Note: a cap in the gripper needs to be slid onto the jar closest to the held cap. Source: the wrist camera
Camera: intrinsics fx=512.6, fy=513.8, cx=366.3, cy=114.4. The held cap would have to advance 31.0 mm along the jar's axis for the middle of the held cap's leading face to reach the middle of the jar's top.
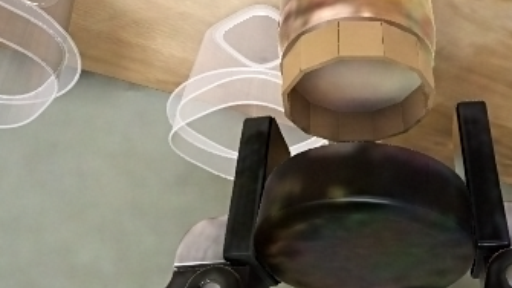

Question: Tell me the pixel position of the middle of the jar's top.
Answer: (359, 103)

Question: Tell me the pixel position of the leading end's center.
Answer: (367, 202)

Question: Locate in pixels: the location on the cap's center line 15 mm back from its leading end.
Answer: (364, 262)

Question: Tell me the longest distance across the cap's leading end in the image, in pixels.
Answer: 207 px

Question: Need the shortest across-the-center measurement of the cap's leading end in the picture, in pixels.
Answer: 108 px

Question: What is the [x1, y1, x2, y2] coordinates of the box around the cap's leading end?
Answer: [264, 140, 470, 249]

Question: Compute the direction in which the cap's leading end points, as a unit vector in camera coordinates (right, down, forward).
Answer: [0.04, -0.76, 0.65]

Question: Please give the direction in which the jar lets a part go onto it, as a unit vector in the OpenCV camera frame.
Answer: [-0.05, -0.83, 0.55]

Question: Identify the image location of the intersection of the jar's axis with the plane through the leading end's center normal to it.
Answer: (364, 209)

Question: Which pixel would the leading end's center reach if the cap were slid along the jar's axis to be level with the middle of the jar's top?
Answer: (361, 95)

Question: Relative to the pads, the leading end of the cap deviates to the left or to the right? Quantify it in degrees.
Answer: right, 2°

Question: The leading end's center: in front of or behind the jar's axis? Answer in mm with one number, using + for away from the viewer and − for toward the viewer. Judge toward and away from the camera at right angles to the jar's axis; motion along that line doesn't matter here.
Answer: -3.8

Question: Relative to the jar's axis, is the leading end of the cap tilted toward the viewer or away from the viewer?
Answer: away

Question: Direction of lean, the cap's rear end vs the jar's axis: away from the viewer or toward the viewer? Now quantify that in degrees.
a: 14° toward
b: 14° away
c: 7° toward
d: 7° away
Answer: c
